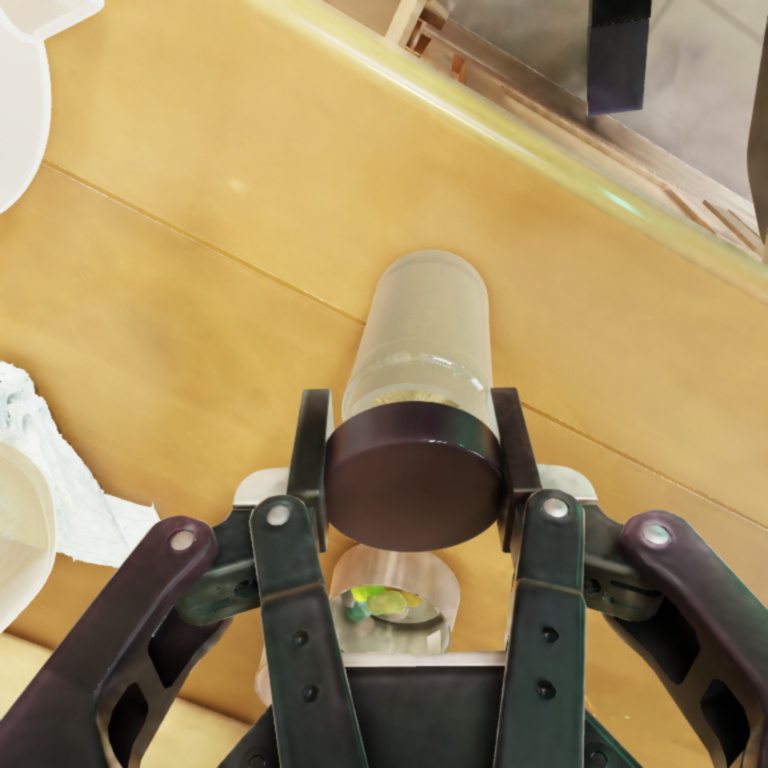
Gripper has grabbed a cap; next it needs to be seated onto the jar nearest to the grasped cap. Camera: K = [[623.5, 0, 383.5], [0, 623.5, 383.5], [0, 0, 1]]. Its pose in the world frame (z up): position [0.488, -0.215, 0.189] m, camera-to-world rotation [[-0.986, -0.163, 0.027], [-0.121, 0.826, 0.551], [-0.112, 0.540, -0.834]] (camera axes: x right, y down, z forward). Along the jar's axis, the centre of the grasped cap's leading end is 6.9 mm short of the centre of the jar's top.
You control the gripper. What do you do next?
Tilt the cap's back end 6.9 deg to the left and 10.4 deg toward the viewer, pivoting on its leading end. Then push it straight on.

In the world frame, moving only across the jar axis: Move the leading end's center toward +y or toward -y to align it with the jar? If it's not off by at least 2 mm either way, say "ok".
ok

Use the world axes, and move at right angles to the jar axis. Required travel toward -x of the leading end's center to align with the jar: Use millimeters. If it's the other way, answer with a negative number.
0.2

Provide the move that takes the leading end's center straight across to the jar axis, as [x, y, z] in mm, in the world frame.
[-0.2, 0.1, 0.0]

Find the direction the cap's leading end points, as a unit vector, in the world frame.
[0.13, -0.17, -0.98]

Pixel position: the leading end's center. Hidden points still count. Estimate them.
(411, 462)

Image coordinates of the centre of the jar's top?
(414, 446)

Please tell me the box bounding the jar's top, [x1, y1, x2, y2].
[341, 383, 489, 501]

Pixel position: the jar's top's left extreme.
(339, 436)

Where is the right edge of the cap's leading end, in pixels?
(500, 465)

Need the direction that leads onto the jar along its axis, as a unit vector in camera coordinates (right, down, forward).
[0.11, -0.54, 0.83]

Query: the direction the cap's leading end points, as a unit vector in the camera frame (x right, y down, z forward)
[0.00, -0.69, 0.72]

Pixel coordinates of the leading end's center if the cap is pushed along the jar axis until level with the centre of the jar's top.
(413, 445)
